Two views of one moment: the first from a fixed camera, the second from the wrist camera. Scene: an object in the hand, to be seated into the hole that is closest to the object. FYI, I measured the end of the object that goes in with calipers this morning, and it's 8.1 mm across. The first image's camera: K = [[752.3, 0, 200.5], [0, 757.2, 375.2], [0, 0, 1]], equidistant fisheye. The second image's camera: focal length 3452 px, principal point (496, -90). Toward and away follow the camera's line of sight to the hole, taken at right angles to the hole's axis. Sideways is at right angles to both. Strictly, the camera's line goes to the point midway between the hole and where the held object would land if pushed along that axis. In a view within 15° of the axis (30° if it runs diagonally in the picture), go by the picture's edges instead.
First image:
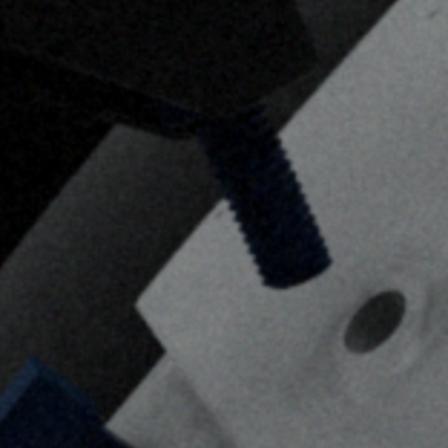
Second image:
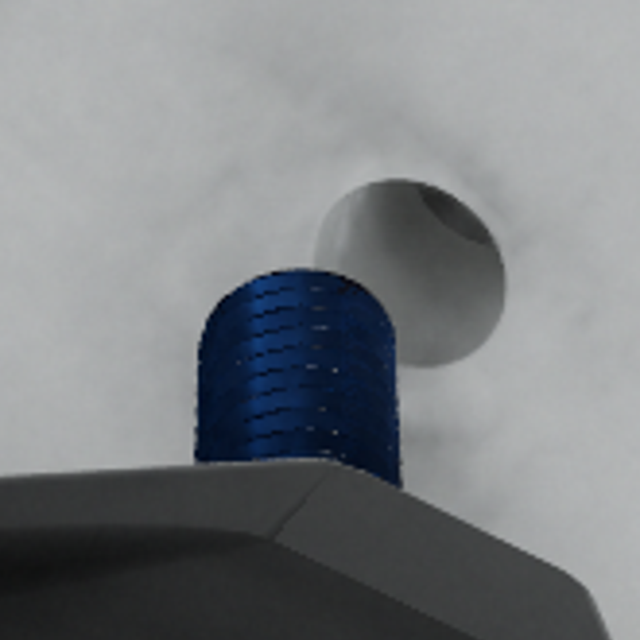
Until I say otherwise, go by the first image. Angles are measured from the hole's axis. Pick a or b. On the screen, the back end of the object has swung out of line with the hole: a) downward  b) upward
b
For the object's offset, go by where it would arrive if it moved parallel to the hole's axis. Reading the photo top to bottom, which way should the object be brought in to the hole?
Toward the top
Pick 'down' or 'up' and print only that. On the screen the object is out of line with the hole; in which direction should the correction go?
up
